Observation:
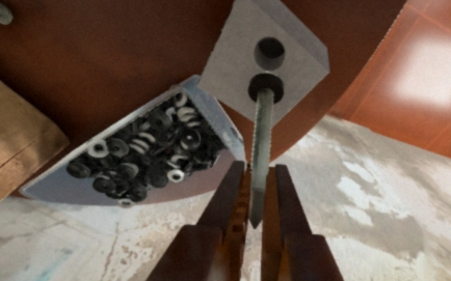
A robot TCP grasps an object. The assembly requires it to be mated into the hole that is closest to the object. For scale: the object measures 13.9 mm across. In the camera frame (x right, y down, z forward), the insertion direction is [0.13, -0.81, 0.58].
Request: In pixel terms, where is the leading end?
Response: (267, 79)

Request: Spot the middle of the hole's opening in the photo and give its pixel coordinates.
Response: (269, 54)

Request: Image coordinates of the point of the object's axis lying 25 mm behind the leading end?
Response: (262, 135)

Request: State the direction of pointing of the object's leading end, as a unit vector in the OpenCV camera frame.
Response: [0.07, -0.94, 0.34]

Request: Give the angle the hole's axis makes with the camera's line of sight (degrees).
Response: 24

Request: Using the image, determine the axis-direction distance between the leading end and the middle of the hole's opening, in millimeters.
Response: 27

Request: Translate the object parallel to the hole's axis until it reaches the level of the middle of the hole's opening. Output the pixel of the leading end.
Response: (274, 49)

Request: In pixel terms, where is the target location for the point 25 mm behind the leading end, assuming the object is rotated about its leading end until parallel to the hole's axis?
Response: (257, 121)

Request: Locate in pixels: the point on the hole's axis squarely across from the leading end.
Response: (261, 85)

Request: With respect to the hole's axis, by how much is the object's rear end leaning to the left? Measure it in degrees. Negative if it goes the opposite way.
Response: -7

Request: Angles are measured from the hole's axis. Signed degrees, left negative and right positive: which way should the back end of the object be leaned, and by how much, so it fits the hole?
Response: -7°

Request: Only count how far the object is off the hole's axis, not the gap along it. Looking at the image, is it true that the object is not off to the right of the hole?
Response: No

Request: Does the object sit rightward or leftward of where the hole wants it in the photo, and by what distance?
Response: Rightward, 2 mm

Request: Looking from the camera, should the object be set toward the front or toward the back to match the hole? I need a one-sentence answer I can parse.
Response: It should be set toward the back.

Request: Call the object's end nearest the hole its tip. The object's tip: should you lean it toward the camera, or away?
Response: away

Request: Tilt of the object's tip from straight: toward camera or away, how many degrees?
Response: Toward, 15°
